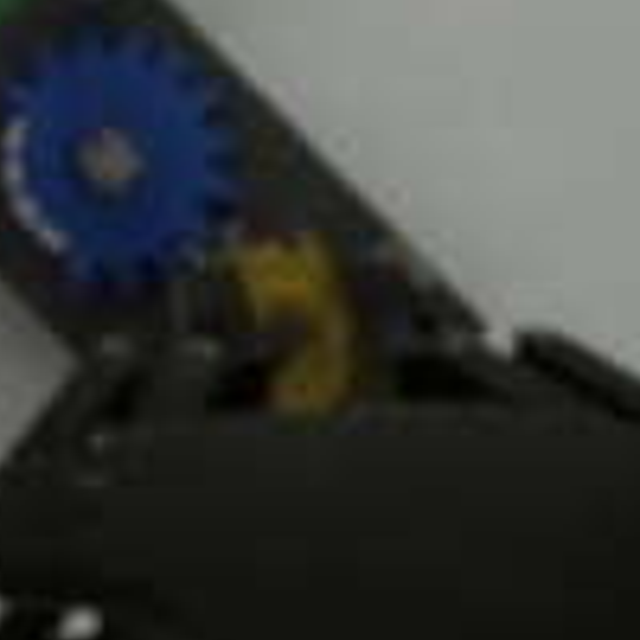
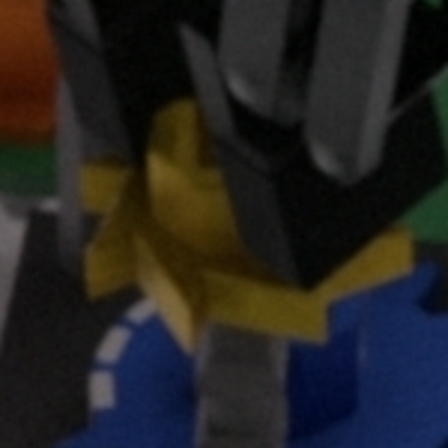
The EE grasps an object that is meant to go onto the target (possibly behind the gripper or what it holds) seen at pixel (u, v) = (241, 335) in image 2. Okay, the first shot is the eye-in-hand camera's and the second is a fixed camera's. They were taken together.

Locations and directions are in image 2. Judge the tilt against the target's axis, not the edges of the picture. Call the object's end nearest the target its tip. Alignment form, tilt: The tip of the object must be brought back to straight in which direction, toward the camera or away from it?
The tip must be brought back 2.1° toward the camera.
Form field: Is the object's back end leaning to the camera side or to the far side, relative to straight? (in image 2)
The back end leans 2.1° to the camera side.
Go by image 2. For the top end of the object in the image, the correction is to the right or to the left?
right
